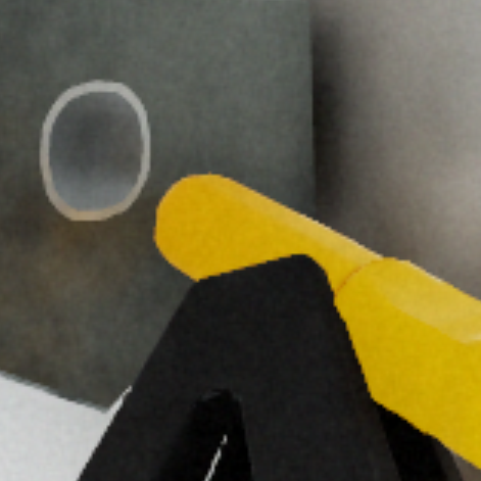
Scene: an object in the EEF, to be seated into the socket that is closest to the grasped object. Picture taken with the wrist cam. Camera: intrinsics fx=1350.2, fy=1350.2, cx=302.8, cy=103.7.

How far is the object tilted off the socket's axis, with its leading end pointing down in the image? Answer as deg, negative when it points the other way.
-13
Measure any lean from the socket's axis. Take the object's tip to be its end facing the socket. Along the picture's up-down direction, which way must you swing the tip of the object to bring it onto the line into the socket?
Downward
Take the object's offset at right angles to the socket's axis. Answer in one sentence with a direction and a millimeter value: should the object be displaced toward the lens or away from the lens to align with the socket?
It should be displaced 9 mm toward the lens.
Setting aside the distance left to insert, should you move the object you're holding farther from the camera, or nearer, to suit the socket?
Nearer
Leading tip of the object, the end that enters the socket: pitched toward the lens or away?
Away
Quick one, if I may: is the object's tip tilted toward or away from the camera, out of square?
Away
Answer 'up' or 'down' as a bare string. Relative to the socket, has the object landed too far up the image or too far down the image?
down
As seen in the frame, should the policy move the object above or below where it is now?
Above
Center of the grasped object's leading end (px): [187, 214]
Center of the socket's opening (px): [97, 151]
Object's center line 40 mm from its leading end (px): [439, 356]
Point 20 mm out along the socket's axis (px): [222, 166]
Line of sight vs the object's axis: 42°
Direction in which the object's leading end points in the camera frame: [-0.64, -0.27, 0.72]
